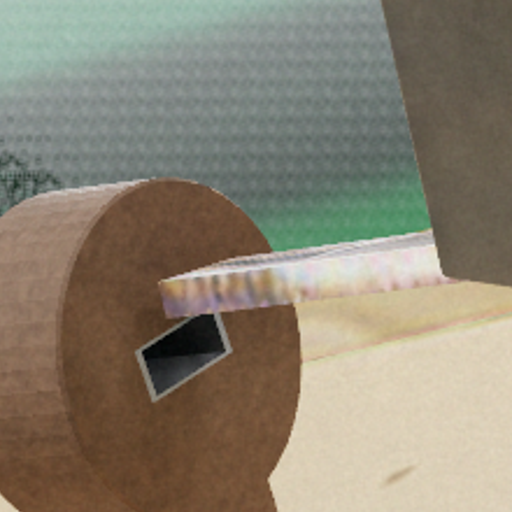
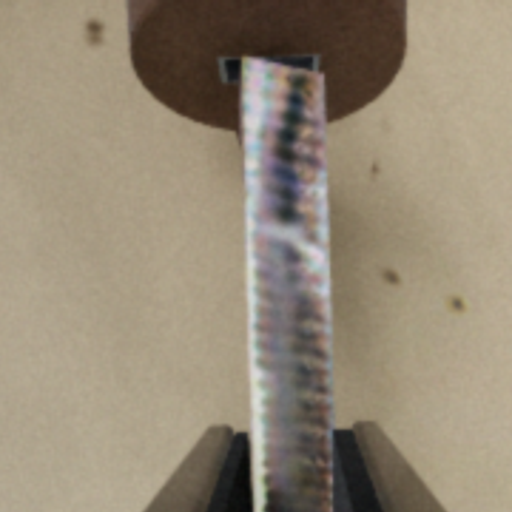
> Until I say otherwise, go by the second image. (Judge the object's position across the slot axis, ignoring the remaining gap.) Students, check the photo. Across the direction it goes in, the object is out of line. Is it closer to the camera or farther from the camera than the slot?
Closer

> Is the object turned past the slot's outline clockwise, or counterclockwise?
clockwise

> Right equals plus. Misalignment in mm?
1.8 mm
